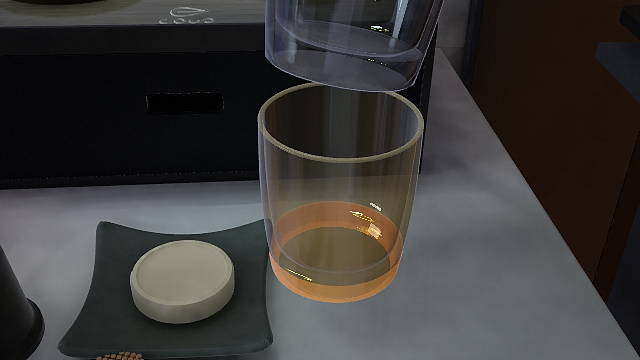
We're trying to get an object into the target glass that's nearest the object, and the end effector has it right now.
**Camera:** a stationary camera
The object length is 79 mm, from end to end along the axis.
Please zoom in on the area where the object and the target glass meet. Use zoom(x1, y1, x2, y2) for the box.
zoom(190, 0, 450, 260)
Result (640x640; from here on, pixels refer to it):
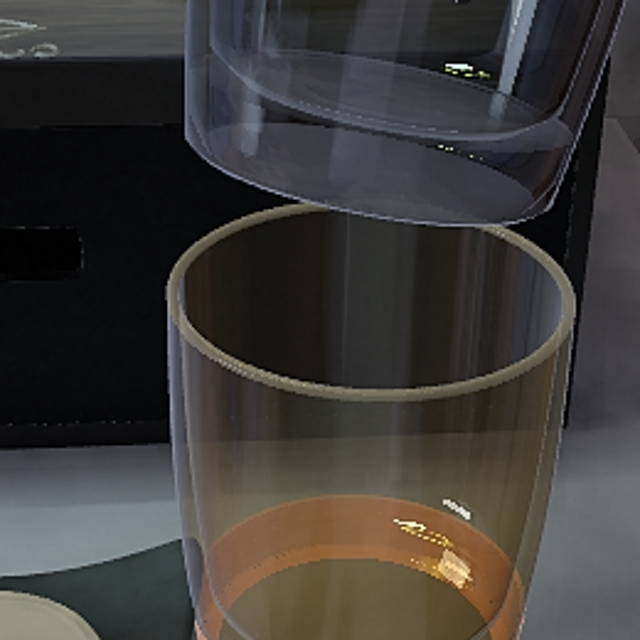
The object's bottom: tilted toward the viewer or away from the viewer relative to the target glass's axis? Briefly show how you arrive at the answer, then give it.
If it were straight, the object would be seen about 65° from end-on
It's seen about 77° from end-on
Its top leans 77 - 65 = 12° away from the viewer, so its bottom points toward the viewer
Answer: Toward
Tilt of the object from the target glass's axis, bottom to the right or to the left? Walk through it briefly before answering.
Bottom at (367, 172)
20 mm back along its center line: (390, 53)
If it were straight, that would be at (372, 58)
The difference has a component of 18.0 px to the right
At about 6.19 px/mm, that's 18.0 / 6.19 = 2.9 mm
Its top leans asin(2.9 / 20) = 8° that way, so its bottom points to the left
Answer: Left
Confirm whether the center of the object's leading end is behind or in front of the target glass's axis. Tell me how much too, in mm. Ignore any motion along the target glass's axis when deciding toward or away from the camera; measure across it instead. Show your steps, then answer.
Bottom at (367, 172), target glass at (371, 287)
Gap along the axis ≈ 23.2 mm
Pushed straight in, it lands at (362, 295)
Its miss has a component of 8.2 px toward the viewer
Scale that way ≈ 2.74 px/mm
Offset = 8.2 / 2.74 = 3.0 mm
Answer: 3.0 mm in front
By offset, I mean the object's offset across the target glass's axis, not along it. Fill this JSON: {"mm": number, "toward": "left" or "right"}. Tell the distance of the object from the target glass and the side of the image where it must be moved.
{"mm": 1.5, "toward": "right"}
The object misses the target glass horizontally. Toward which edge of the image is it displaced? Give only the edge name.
left
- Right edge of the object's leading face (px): (549, 206)
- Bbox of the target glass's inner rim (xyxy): [178, 202, 562, 387]
